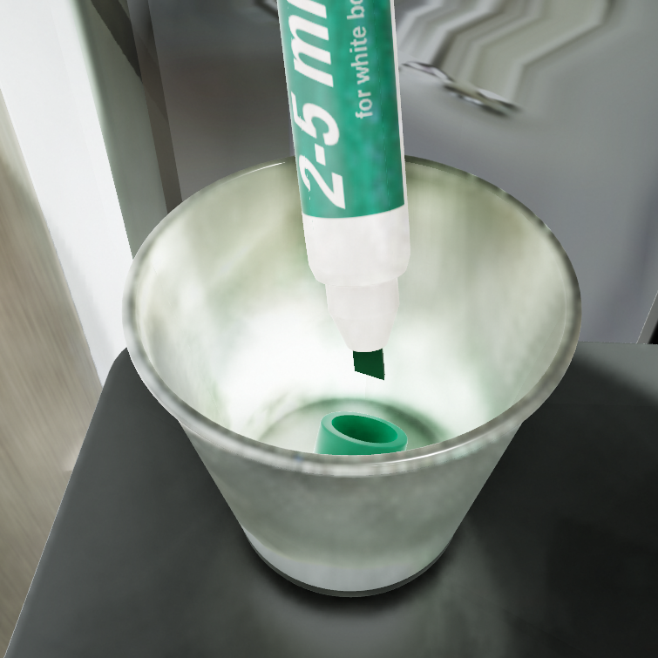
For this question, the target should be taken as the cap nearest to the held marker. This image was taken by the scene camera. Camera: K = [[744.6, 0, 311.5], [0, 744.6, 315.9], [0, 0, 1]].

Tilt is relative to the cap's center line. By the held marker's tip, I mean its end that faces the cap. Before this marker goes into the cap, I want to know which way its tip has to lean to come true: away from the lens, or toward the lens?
Toward the lens
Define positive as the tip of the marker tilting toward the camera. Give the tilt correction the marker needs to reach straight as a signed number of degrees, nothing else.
11
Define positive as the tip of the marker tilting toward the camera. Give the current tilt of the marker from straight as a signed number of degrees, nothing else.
-11
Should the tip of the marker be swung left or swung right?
It should be swung left.
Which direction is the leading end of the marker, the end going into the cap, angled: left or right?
right
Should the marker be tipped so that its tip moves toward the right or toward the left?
Its tip should move toward the left.
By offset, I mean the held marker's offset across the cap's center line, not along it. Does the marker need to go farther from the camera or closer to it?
Farther from the camera, by 4.8 mm.
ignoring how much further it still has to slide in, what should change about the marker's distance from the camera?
make it farther
